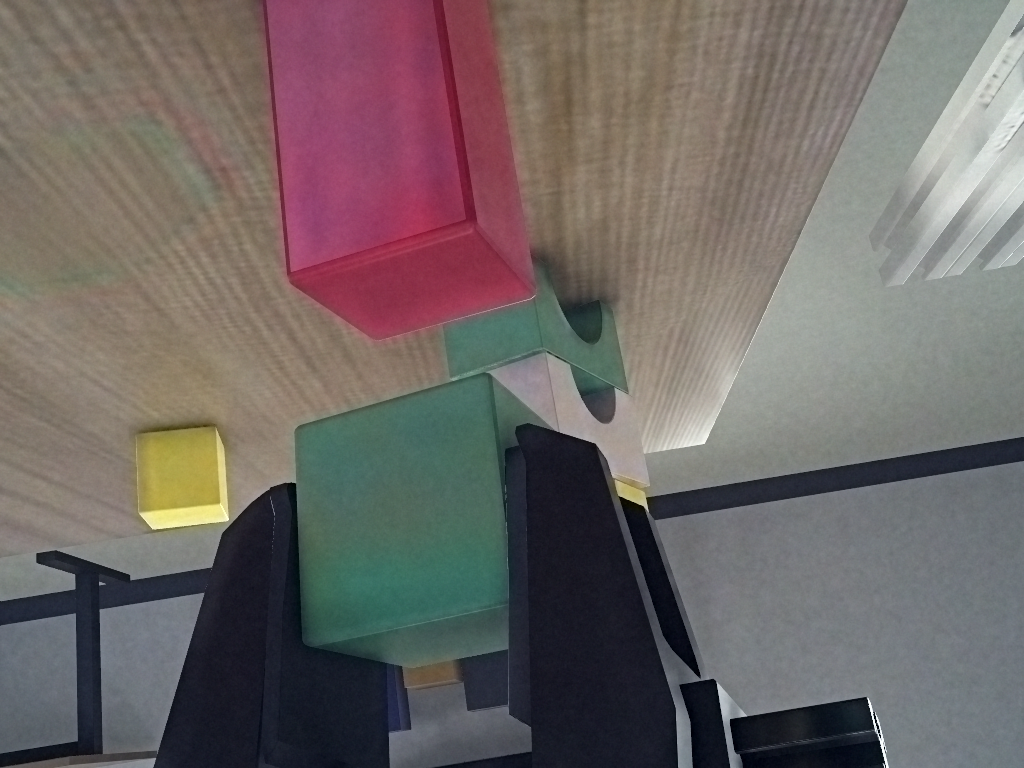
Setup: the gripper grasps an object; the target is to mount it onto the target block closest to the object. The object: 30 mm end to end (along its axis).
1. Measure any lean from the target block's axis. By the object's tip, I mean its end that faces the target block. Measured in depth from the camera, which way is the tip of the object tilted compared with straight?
Away from the camera
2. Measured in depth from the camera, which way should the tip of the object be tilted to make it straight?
Toward the camera
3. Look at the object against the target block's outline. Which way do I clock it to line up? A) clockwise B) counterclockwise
A
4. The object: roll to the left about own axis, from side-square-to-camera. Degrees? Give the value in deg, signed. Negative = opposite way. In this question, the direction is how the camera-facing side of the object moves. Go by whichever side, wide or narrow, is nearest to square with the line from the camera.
24.2
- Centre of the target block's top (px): (420, 292)
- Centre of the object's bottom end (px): (435, 430)
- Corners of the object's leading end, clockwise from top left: (290, 424), (488, 367), (565, 435), (394, 479)
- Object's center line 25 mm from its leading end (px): (452, 603)
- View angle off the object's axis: 68.1°
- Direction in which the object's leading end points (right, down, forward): [-0.12, -0.91, 0.41]
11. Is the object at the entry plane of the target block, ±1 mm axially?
No
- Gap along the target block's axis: 0.0217 m
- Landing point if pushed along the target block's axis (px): (417, 292)
